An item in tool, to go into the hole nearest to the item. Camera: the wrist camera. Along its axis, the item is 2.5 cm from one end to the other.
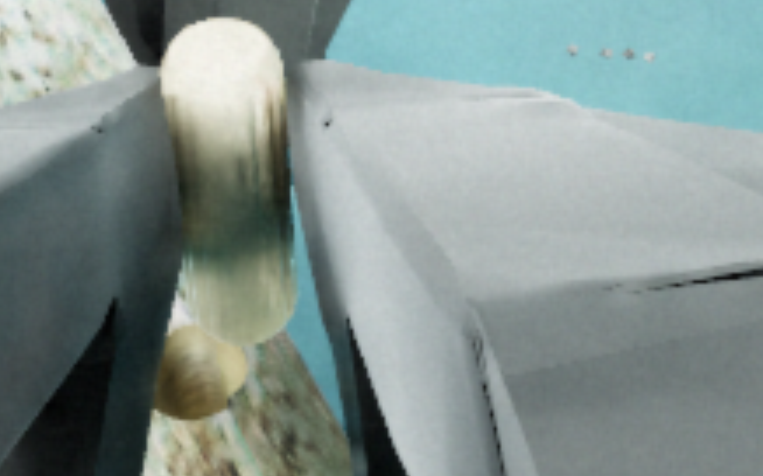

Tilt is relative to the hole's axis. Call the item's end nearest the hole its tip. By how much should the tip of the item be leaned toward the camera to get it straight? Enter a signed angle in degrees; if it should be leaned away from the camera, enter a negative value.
-6°
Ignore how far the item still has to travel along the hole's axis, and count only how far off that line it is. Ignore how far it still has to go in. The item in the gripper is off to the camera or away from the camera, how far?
To the camera, 0.9 mm.
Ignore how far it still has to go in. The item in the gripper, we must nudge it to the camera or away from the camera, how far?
Away from the camera, 0.9 mm.
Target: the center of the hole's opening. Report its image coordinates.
(194, 370)
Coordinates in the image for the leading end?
(244, 315)
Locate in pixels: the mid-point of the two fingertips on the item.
(230, 75)
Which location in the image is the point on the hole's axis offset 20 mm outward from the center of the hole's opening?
(171, 193)
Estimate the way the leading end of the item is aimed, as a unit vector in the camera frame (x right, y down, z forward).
[0.04, 0.85, 0.52]
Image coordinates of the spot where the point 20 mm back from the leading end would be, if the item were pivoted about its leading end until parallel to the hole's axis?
(225, 124)
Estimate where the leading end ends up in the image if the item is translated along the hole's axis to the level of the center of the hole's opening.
(249, 372)
